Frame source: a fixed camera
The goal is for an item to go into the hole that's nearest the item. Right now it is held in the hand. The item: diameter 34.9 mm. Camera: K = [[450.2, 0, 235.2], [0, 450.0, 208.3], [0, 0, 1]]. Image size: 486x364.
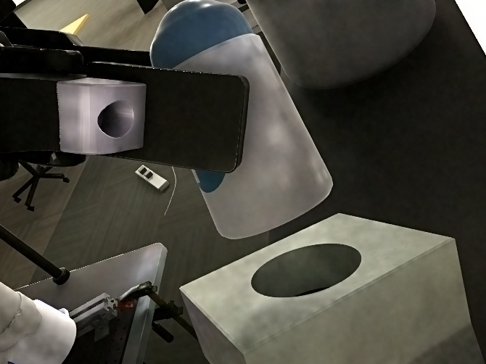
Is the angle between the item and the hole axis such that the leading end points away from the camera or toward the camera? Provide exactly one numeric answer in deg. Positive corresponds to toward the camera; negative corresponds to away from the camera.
4

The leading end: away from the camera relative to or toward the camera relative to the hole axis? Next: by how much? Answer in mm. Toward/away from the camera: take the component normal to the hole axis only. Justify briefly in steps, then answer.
Leading end at (277, 212), hole at (304, 268)
Gap along the axis ≈ 23.4 mm
Pushed straight in, it lands at (299, 285)
Its miss has a component of 15.3 px toward the camera
Scale that way ≈ 1.41 px/mm
Offset = 15.3 / 1.41 = 10.9 mm
Final answer: toward, 10.9 mm

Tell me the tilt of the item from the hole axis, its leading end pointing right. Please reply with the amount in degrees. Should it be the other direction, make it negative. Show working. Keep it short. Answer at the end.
Leading end at (277, 212)
50 mm back along its center line: (199, 44)
If it were straight, that would be at (223, 32)
The difference has a component of 27.5 px left
At about 3.87 px/mm, that's 27.5 / 3.87 = 7.1 mm
Its tail end leans asin(7.1 / 50) = 8° that way, so its leading end points right
Final answer: 8

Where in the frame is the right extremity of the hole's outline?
(359, 252)

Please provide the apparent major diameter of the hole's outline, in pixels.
113 px

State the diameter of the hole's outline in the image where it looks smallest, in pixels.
47 px

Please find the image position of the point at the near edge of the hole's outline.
(312, 293)

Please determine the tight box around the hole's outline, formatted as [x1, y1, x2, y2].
[251, 243, 361, 297]

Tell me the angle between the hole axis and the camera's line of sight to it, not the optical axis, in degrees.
66°

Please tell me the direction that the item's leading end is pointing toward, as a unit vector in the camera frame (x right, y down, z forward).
[0.43, 0.89, 0.18]

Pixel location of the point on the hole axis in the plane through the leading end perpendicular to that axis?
(284, 200)
